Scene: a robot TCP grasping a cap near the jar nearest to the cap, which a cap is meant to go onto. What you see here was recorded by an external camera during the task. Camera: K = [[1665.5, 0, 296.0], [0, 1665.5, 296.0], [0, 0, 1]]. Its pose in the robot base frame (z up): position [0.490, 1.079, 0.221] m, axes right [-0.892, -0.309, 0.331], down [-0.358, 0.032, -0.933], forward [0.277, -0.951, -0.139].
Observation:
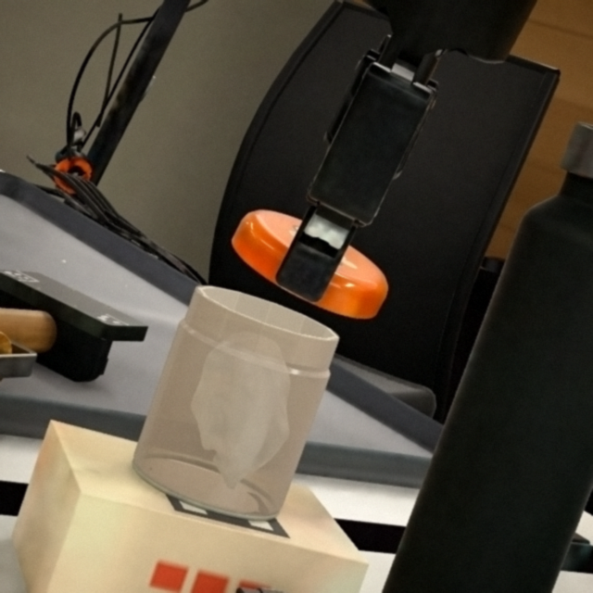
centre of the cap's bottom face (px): (304, 276)
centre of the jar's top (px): (268, 312)
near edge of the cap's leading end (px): (296, 296)
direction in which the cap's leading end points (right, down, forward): [-0.45, 0.85, 0.26]
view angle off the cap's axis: 75.6°
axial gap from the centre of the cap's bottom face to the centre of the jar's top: 19 mm
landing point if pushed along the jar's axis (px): (289, 317)
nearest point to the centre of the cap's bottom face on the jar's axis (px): (283, 271)
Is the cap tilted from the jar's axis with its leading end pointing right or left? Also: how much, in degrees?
left, 8.0°
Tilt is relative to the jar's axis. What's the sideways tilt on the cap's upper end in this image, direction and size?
Right, 8.0°
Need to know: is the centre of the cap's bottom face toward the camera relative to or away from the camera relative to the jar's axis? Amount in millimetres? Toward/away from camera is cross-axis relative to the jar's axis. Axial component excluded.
Hard to tell from this view: somewhere between 2 mm away and 14 mm away. I'd look again from closer, or from another side.
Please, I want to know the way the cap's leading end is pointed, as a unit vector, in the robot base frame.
[0.17, -0.08, -0.98]
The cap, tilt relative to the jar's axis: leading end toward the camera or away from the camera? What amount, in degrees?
away, 7.4°
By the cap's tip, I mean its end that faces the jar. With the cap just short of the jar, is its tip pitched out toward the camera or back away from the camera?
Back away from the camera
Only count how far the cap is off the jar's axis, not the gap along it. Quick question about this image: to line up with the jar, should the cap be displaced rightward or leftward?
It should be displaced leftward.
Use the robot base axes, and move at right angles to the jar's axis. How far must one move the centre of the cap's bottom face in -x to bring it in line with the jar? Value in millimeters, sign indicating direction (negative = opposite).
-7
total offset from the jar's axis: 12 mm
